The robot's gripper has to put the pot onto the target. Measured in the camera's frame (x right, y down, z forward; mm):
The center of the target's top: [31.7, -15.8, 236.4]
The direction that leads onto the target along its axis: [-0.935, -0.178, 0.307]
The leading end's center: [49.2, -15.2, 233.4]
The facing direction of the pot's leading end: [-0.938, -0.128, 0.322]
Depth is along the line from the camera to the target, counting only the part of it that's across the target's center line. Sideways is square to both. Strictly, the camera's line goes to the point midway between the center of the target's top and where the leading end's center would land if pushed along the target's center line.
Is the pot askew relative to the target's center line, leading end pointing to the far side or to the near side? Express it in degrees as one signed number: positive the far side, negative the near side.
+1

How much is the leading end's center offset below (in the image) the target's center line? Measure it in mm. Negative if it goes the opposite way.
-2.4

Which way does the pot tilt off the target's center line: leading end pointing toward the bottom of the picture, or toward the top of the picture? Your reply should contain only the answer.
Down

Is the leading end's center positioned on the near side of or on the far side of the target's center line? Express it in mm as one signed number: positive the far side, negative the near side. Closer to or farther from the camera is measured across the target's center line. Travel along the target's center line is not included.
+2.7
